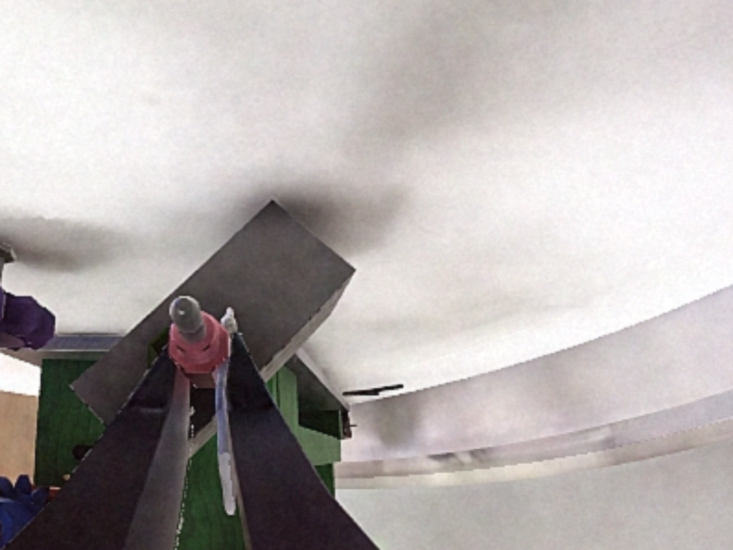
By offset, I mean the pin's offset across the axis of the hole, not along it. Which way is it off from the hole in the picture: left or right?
Right

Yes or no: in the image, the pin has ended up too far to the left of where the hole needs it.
No

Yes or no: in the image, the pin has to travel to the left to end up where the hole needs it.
Yes

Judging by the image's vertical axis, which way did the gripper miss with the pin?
Down

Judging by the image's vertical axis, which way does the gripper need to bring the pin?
Up

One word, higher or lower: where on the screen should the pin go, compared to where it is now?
higher
